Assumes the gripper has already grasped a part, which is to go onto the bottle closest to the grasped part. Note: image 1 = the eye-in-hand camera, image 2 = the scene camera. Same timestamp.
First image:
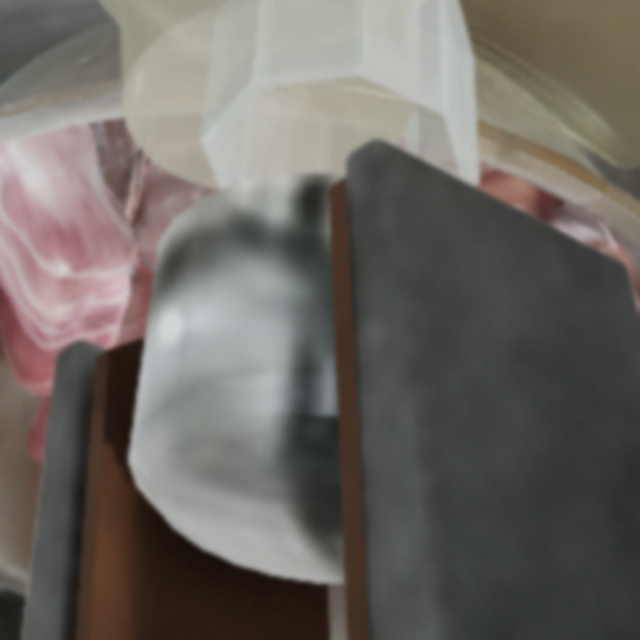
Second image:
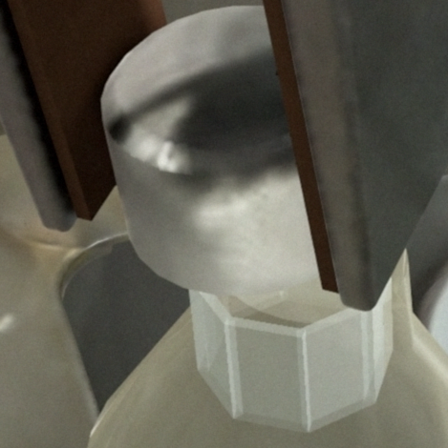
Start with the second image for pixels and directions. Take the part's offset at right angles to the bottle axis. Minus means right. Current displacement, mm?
4.1 mm
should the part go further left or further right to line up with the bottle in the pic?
further right
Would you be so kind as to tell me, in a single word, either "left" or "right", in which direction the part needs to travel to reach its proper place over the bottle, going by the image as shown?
right
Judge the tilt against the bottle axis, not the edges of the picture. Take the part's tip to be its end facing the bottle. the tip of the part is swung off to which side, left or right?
right
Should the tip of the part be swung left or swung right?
It should be swung left.
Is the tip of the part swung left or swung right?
It's swung right.
